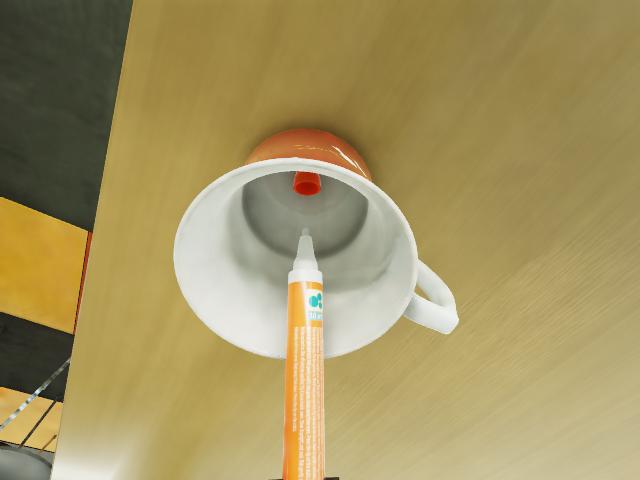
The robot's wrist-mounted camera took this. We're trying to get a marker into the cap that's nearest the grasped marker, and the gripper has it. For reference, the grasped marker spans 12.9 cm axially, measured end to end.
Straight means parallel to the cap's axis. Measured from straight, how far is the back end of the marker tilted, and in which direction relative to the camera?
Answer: 2°, toward the camera
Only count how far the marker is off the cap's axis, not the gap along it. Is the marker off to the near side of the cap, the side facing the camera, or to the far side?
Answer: far
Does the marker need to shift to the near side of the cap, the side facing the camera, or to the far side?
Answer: near
